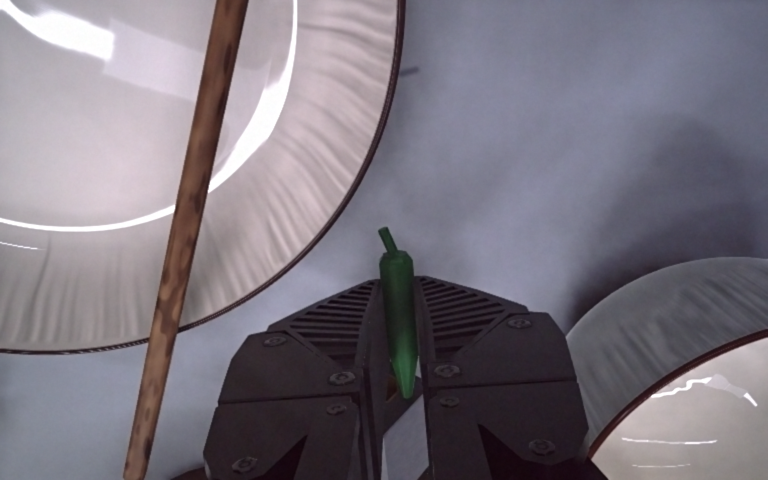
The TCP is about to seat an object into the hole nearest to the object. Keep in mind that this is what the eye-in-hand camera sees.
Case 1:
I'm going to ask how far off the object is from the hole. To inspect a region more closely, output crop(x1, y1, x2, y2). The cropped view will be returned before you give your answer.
crop(320, 250, 520, 450)
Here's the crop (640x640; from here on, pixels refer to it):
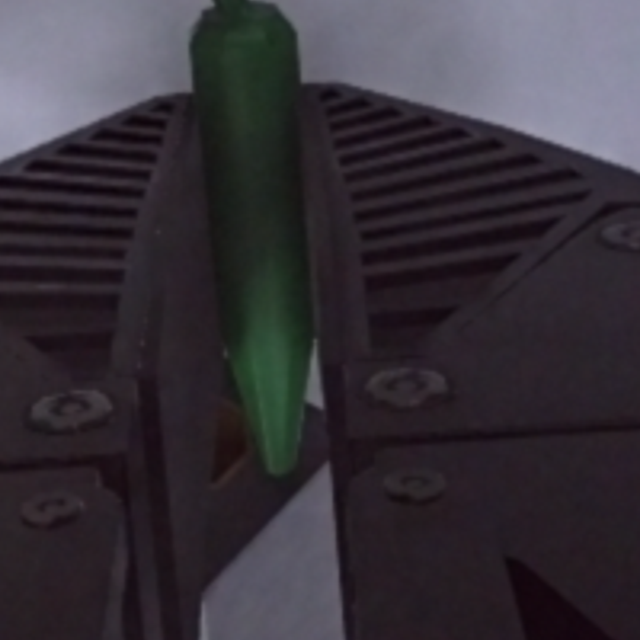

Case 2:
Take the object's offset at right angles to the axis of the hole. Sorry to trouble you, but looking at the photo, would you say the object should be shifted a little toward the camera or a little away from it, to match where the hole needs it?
away

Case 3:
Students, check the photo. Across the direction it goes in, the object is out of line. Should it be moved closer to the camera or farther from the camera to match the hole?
Farther

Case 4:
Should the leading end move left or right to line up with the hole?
Left

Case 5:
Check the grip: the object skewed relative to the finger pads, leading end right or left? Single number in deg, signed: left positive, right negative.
0

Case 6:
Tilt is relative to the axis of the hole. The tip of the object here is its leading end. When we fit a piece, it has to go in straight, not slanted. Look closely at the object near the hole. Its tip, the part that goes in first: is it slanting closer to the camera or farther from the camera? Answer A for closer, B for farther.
A

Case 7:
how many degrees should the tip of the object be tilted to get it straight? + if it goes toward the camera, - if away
-15°
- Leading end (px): (280, 469)
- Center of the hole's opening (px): (185, 439)
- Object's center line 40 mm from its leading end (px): (246, 92)
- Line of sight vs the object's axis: 58°
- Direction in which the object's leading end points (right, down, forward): [0.09, 0.96, 0.26]
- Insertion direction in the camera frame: [0.08, 0.86, 0.50]
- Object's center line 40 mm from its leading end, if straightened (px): (255, 147)
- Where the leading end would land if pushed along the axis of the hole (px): (280, 474)
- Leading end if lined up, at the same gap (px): (184, 434)
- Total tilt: 15°
